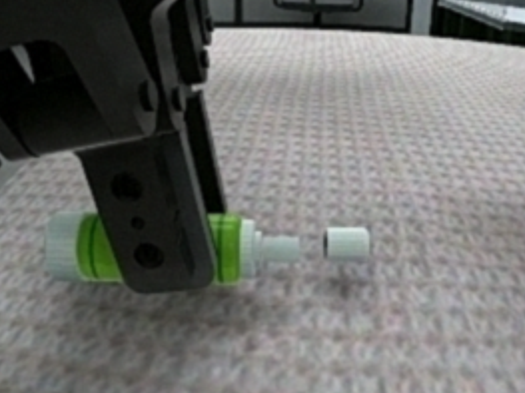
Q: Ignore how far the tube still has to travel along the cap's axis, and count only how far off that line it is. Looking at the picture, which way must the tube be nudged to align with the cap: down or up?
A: Up
